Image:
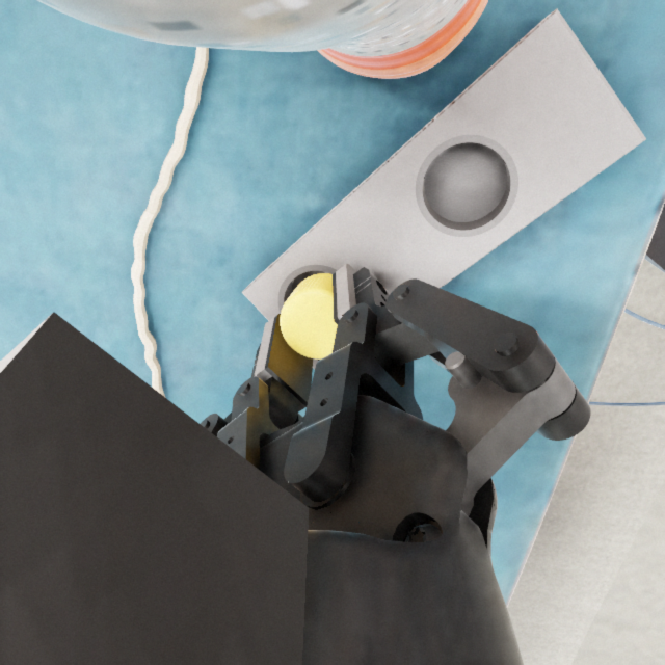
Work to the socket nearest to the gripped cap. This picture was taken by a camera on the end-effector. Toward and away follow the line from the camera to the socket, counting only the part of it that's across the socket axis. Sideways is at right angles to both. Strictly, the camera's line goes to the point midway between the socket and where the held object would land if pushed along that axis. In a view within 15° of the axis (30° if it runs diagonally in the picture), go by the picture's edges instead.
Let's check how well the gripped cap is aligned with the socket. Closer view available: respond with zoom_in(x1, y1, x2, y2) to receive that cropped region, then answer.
zoom_in(230, 220, 400, 390)
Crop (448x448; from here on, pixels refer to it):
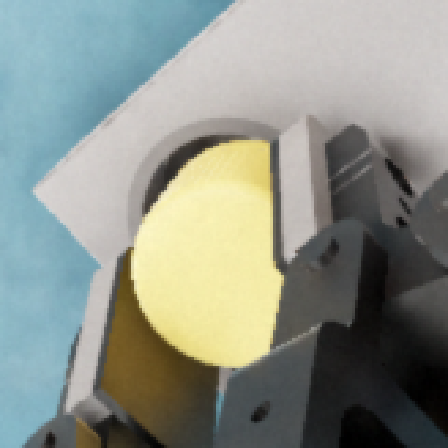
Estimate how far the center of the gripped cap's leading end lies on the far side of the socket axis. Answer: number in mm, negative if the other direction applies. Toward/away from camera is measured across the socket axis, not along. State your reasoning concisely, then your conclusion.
Leading end at [252, 232], socket at [234, 226]
Gap along the axis ≈ 3.0 mm
Pushed straight in, it lands at [257, 225]
Its miss has a component of 11.6 px towards the camera
Scale that way ≈ 5.8 px/mm
Offset = 11.6 / 5.8 = 2.0 mm
=> -2.0
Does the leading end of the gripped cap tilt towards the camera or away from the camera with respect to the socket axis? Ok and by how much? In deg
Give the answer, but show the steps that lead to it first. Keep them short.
If it were straight, the gripped cap would be seen about 26° from end-on
It's seen about 21° from end-on
Its tail end leans 26 - 21 = 5° towards the camera, so its leading end points away from the camera
=> Away, 5°
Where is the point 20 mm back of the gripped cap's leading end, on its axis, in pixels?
[226, 277]
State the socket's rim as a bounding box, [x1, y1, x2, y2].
[142, 133, 329, 312]
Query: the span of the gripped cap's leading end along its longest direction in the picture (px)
189 px
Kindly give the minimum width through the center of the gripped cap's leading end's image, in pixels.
176 px
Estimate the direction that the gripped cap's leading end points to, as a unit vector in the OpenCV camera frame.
[0.17, -0.36, 0.92]
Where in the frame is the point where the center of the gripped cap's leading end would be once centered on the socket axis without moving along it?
[230, 233]
